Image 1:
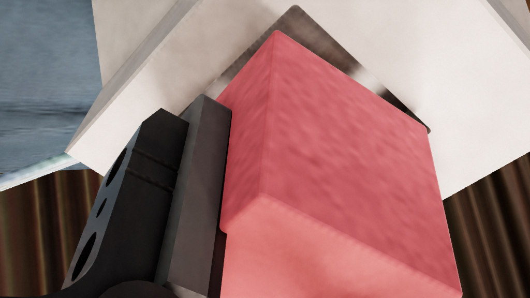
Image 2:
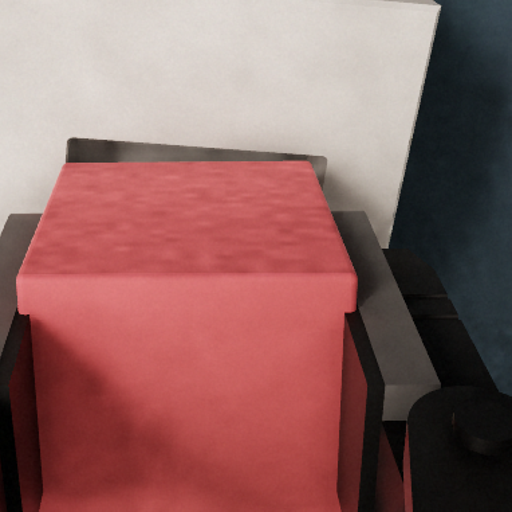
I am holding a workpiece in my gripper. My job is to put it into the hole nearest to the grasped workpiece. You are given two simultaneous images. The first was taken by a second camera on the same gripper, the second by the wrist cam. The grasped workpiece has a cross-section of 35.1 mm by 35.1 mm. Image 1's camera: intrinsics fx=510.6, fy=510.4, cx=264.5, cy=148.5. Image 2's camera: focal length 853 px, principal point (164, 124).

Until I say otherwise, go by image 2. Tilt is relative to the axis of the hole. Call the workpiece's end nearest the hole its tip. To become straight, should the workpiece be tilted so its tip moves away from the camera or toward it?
It should be tilted so its tip moves toward the camera.
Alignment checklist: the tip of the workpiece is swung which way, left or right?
right
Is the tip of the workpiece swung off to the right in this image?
Yes.
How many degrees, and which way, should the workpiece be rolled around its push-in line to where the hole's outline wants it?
7° clockwise.
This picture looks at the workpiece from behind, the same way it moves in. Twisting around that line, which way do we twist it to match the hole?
Clockwise.
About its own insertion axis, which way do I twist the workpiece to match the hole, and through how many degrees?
Clockwise, through 7 degrees.
